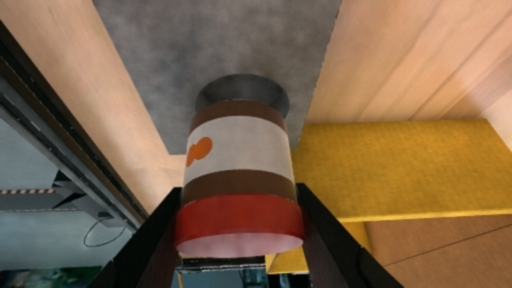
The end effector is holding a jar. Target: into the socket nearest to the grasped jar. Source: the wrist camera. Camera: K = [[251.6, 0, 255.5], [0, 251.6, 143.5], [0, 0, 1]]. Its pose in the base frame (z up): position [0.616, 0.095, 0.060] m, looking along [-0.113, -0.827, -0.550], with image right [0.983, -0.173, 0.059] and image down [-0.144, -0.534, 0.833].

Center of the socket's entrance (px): [242, 110]
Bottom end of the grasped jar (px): [238, 128]
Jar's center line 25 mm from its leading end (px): [239, 178]
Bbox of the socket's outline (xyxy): [194, 73, 289, 137]
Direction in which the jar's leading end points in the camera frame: [-0.05, -0.85, 0.53]
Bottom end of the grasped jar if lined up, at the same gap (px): [243, 125]
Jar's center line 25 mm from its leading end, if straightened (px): [239, 177]
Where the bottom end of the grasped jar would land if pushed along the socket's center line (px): [238, 113]

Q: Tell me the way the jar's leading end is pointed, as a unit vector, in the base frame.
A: [0.01, 0.02, -1.00]

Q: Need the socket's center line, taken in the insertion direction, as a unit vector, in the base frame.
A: [0.00, 0.00, -1.00]

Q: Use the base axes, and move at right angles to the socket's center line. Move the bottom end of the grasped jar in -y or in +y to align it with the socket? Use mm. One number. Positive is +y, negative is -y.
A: 1.5

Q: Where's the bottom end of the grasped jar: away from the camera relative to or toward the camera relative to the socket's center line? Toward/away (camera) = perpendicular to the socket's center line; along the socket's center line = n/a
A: Away

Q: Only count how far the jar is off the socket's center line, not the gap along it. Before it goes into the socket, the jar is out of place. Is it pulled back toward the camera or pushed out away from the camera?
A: Pushed out

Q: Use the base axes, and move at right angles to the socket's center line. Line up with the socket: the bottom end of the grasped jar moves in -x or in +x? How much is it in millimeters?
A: +x, 2.7 mm

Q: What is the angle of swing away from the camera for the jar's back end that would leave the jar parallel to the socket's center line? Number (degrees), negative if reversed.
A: -1

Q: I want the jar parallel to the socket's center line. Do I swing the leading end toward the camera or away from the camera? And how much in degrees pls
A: Away, 1°
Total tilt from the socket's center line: 1°
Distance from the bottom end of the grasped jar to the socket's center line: 3.1 mm
